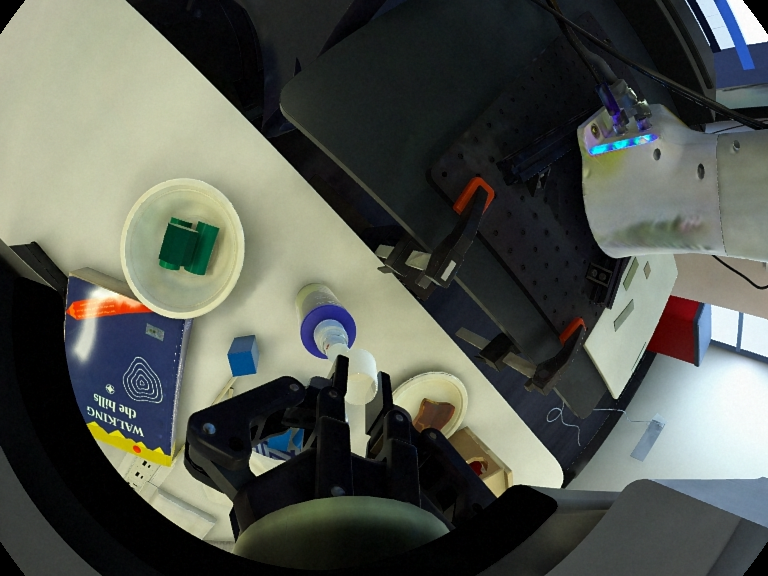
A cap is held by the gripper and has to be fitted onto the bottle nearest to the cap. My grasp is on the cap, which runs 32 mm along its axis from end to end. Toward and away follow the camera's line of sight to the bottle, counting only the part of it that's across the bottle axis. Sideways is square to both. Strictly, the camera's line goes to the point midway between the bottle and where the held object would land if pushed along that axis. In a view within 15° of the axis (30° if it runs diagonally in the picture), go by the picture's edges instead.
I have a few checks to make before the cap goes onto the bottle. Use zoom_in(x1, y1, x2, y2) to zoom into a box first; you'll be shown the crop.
zoom_in(310, 310, 410, 410)
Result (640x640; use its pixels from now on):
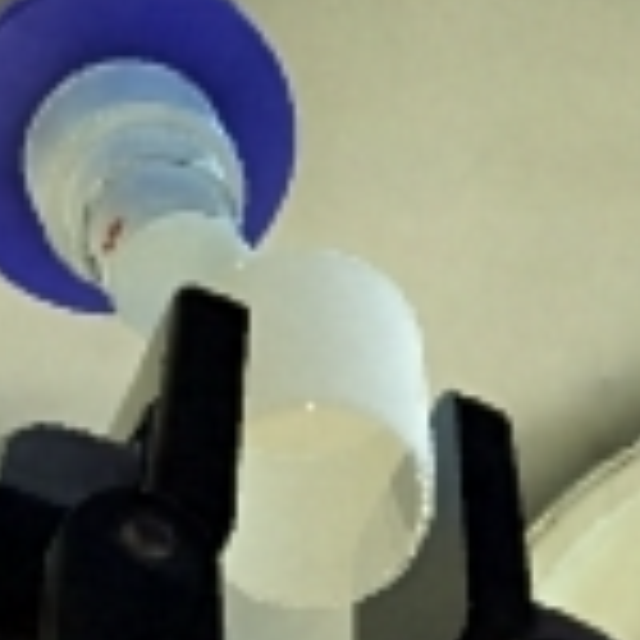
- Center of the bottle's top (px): (183, 281)
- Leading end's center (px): (301, 357)
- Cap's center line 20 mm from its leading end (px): (308, 449)
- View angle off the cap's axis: 25°
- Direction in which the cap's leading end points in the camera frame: [-0.11, -0.19, 0.97]
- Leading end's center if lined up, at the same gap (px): (237, 397)
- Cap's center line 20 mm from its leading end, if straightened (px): (348, 441)

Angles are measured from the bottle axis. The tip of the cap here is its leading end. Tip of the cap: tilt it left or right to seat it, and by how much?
Left by 10°

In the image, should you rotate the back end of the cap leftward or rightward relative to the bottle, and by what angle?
Rightward, 10°

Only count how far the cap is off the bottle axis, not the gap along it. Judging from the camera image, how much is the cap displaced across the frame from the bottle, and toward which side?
8 mm toward the right

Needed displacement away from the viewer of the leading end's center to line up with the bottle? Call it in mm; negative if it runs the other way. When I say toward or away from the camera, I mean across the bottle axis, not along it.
1
